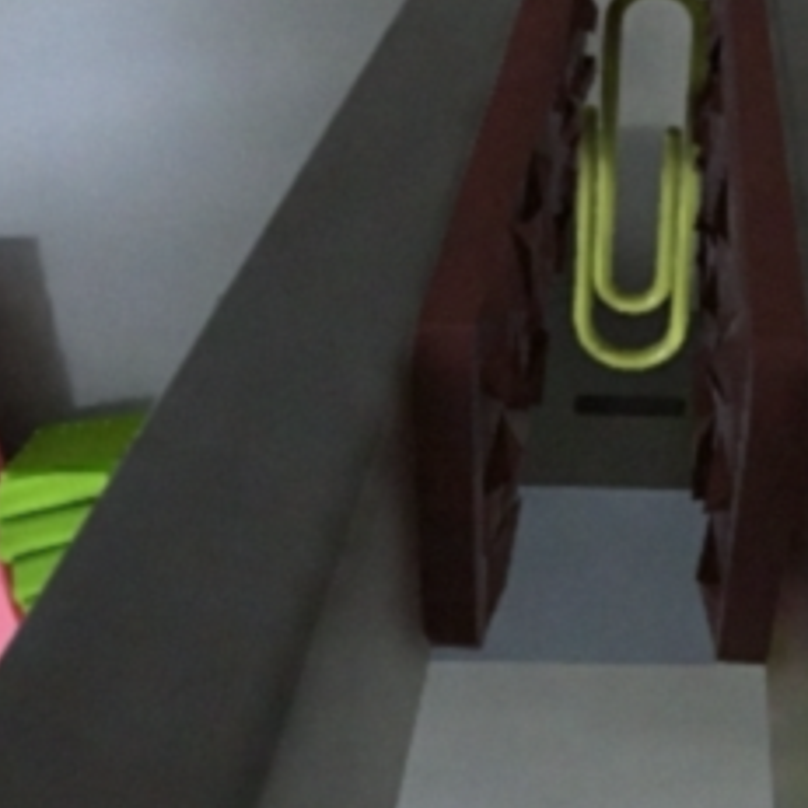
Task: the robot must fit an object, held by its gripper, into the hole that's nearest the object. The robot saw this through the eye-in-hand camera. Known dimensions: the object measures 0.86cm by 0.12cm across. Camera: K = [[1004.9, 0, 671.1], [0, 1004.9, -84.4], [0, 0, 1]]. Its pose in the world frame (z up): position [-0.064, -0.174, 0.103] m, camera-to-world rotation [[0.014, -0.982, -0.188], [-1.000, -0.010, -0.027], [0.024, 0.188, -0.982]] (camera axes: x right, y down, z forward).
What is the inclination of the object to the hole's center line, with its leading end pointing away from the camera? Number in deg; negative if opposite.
-4
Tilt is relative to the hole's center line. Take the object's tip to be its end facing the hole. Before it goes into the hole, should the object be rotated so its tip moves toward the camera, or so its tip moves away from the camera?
It should be rotated so its tip moves away from the camera.
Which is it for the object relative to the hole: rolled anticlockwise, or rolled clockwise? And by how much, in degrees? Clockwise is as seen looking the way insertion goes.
Clockwise, 3°
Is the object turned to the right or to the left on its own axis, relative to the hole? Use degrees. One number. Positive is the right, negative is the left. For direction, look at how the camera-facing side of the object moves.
-3
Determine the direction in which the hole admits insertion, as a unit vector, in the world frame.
[-0.97, 0.04, -0.22]
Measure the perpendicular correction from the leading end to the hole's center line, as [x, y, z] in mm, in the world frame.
[0.4, -0.4, -1.8]
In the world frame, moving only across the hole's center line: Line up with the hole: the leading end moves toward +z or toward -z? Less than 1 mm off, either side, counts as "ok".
-z
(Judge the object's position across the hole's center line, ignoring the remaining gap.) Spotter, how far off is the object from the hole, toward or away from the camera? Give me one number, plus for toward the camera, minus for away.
+1.8 mm
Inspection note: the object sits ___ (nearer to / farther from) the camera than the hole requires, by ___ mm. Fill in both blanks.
Nearer to, 1.8 mm
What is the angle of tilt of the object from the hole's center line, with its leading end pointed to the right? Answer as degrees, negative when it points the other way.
0
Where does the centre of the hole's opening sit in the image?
(629,405)
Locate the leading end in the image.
(628,365)
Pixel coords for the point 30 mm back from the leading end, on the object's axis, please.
(648,16)
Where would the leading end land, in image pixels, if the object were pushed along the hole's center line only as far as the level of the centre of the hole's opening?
(624,424)
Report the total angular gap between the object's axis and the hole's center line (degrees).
4°
